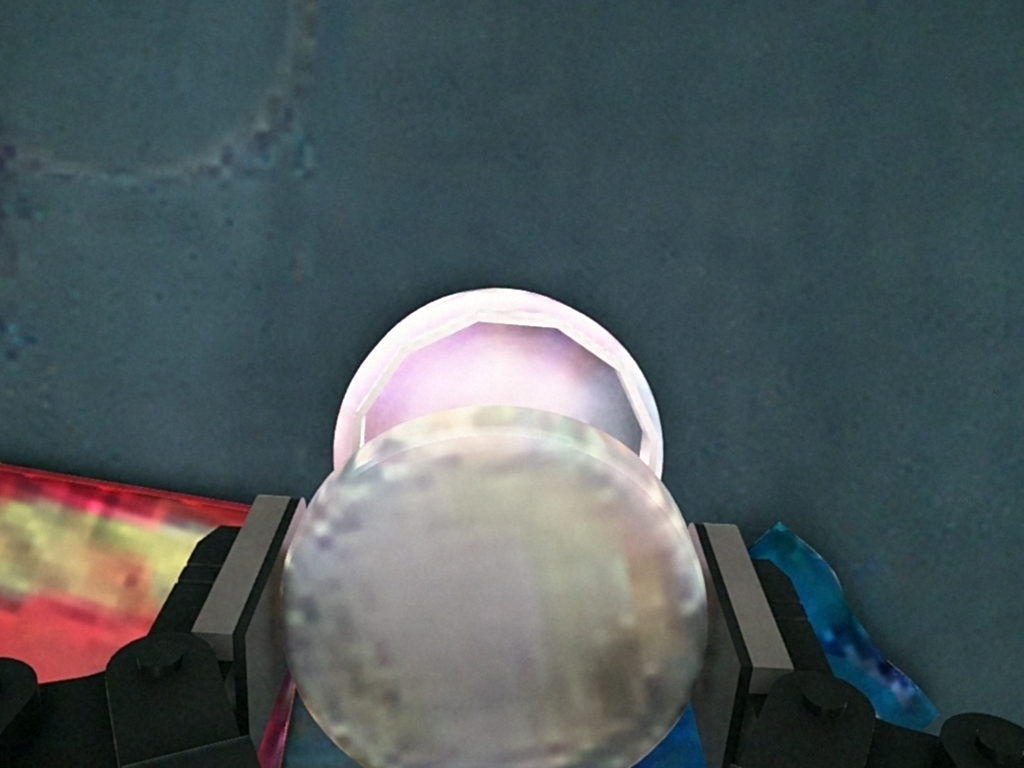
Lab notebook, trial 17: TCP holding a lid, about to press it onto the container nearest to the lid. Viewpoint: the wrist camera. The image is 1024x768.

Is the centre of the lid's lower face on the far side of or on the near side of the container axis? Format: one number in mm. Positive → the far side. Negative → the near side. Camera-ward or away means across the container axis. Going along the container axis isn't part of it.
11.1

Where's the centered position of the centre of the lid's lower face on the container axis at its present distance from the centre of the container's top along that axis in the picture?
[516, 519]

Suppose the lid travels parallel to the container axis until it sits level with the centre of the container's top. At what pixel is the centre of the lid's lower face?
[487, 534]

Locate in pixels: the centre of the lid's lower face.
[495, 597]

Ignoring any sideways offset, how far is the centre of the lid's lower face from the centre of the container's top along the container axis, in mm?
Can't tell exactly when looking along the axis: roughly 25 to 44 mm. A side view would settle it.

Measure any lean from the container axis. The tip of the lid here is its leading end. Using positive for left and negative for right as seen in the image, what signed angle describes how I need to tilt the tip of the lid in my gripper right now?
5°

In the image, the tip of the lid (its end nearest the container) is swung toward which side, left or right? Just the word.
right

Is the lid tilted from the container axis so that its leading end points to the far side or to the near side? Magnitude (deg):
8 degrees to the near side

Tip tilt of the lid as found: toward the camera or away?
As found, the tip is tilted 8° toward the camera.

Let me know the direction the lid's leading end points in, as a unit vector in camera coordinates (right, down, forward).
[0.01, -0.32, 0.95]

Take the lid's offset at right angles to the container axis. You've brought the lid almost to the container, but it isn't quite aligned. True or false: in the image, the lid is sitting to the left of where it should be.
True

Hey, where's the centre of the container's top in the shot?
[505, 468]
